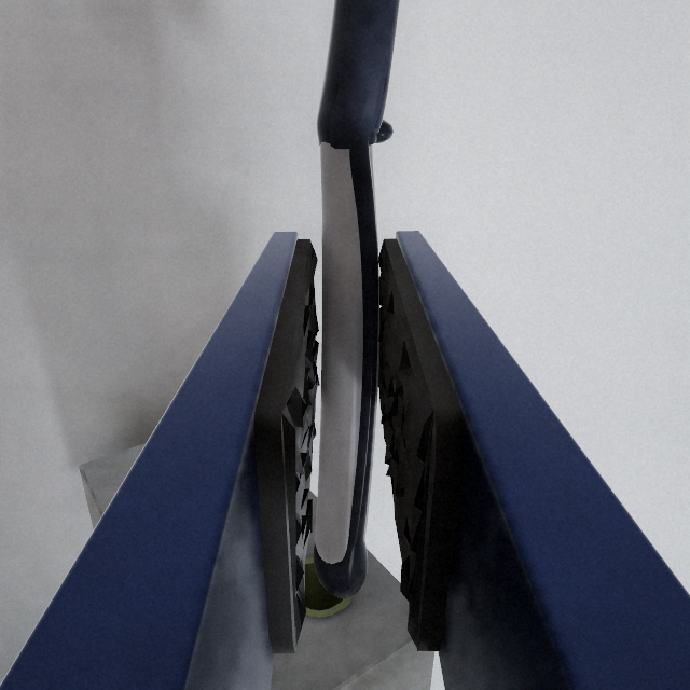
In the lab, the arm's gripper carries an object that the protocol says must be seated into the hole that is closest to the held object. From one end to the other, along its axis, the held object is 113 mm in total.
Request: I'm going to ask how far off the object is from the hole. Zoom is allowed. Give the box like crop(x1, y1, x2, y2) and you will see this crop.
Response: crop(180, 350, 520, 690)
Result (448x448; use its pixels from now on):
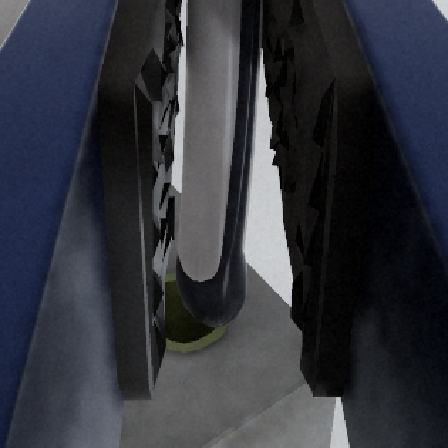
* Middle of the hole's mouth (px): [182, 309]
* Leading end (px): [211, 305]
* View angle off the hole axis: 42°
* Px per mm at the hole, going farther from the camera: 5.0
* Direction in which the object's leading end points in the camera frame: [-0.02, 0.90, 0.44]
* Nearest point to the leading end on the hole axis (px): [182, 264]
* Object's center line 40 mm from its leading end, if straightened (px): [214, 70]
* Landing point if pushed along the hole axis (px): [210, 352]

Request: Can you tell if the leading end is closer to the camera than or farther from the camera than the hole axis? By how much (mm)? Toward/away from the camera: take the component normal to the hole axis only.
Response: Closer, 8 mm
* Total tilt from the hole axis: 1°
